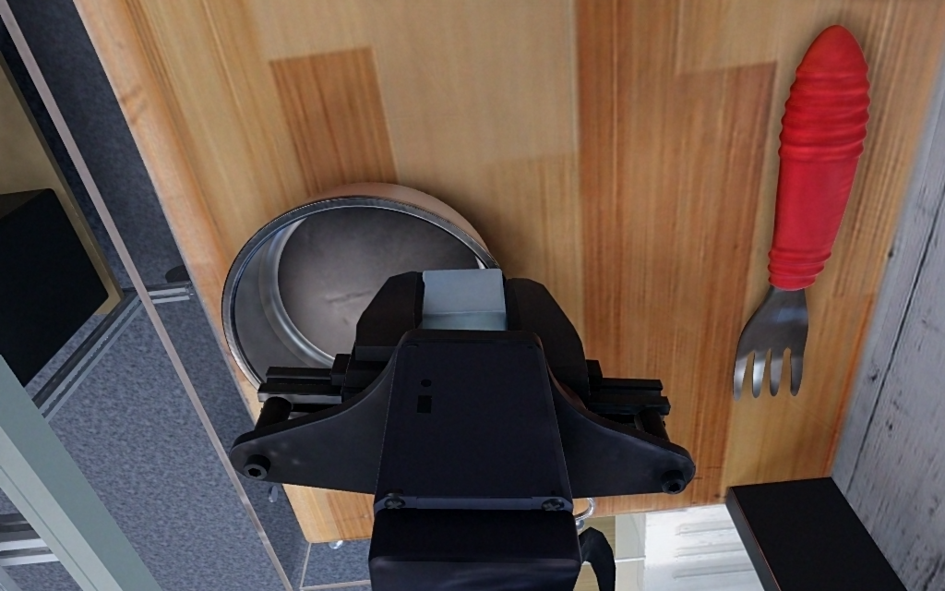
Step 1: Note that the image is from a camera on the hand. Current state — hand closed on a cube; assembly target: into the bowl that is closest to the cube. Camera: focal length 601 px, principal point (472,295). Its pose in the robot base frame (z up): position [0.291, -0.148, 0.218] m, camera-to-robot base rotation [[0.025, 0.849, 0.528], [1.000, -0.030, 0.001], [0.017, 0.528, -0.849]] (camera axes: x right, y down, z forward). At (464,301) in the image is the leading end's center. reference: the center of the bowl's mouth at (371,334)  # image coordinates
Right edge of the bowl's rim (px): (505,348)
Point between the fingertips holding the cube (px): (464,306)
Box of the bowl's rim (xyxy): [232, 209, 506, 432]
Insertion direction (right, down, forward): [-0.02, -0.53, 0.85]
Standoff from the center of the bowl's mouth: 2 mm
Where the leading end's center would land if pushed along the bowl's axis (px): (464,298)
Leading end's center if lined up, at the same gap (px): (370,338)
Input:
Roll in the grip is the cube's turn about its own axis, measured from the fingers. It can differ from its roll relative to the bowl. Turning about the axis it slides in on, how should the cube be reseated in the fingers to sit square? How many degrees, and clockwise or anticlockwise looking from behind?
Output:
5 degrees clockwise
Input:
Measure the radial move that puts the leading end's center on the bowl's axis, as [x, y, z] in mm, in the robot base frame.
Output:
[12.7, -30.4, 0.0]
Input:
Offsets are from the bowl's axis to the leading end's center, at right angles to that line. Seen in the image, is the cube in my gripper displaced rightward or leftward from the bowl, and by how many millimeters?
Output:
Rightward, 28 mm
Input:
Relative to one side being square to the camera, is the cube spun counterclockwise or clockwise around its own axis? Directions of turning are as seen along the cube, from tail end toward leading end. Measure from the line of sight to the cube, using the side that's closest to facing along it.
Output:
Counterclockwise
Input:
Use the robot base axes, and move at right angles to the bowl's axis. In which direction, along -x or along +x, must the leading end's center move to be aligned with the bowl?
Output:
+x
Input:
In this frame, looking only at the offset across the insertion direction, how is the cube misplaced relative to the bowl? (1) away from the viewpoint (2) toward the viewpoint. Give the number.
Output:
2
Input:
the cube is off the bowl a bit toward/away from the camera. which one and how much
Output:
toward, 18 mm
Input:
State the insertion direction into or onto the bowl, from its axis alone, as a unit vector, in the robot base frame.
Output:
[0.00, 0.00, -1.00]
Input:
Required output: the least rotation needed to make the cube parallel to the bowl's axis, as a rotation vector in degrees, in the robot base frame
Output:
[-1, -2, 0]
